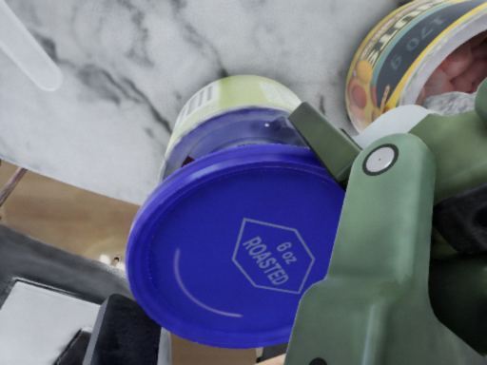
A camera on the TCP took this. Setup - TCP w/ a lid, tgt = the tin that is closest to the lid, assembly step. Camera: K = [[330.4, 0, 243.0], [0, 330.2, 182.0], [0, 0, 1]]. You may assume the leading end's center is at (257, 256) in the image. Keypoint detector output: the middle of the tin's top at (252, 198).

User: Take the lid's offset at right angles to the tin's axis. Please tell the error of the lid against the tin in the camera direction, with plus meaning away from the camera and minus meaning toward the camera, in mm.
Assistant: -0.9 mm
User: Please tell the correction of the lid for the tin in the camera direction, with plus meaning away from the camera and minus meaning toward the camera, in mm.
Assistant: +0.9 mm
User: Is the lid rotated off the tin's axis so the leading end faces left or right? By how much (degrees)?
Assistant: 1° left
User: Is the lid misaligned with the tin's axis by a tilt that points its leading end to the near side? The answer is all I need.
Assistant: Yes
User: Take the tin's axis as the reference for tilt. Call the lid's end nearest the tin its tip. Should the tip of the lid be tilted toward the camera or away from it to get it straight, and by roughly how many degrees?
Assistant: Away from the camera, 2°
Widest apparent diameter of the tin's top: 191 px
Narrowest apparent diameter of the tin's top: 161 px
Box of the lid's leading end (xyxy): [127, 143, 379, 332]
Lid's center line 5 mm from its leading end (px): (259, 266)
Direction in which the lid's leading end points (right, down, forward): [-0.11, -0.53, 0.84]
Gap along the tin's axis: 38.0 mm
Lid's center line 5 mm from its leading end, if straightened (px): (259, 266)
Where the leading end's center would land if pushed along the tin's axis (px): (246, 197)
